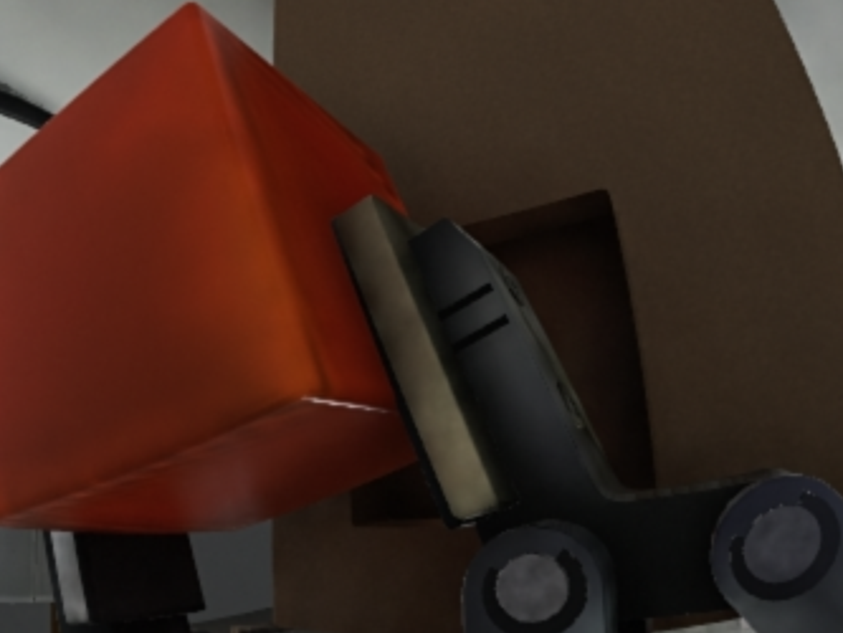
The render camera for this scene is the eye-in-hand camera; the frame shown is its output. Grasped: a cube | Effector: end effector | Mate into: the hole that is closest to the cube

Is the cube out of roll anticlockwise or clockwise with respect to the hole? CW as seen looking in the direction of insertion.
anticlockwise
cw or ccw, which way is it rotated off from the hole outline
ccw
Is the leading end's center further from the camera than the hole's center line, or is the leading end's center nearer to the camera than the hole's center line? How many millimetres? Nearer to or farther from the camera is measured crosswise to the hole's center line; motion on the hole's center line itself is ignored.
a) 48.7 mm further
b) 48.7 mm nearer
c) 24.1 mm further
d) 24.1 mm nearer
c
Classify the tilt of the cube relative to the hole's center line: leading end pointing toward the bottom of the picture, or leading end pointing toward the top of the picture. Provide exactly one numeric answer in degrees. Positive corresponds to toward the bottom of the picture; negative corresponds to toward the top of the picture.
1.5
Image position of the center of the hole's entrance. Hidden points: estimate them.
(483, 369)
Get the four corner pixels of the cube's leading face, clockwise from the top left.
(177, 286), (381, 154), (503, 420), (235, 532)
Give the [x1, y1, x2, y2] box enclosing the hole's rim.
[342, 186, 657, 527]
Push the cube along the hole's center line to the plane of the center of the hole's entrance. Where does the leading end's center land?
(358, 358)
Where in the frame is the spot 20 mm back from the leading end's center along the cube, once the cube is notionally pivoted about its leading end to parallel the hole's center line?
(233, 326)
